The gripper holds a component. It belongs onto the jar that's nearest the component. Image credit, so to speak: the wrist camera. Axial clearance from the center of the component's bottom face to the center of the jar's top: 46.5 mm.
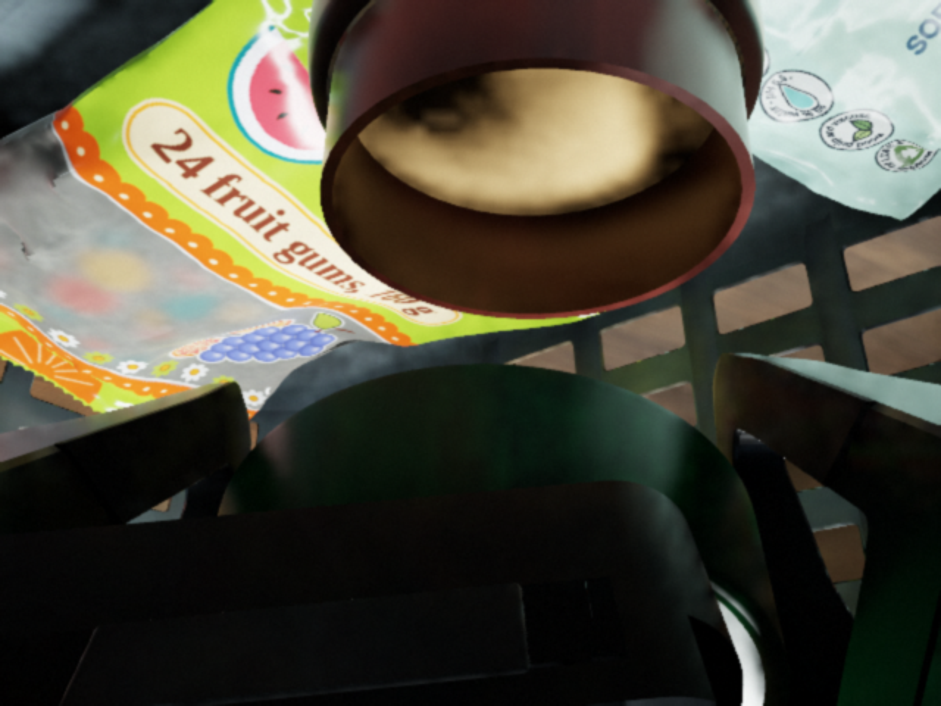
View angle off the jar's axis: 54.2°
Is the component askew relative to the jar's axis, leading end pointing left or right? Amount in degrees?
Left, 0.9°
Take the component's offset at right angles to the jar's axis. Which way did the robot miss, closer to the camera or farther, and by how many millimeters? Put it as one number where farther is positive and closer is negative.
+10.7 mm
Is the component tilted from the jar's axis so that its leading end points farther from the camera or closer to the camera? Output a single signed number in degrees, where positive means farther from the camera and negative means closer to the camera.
22.2
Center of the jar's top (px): [534, 213]
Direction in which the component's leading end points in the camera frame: [0.02, -0.64, 0.77]
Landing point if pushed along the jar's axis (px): [489, 255]
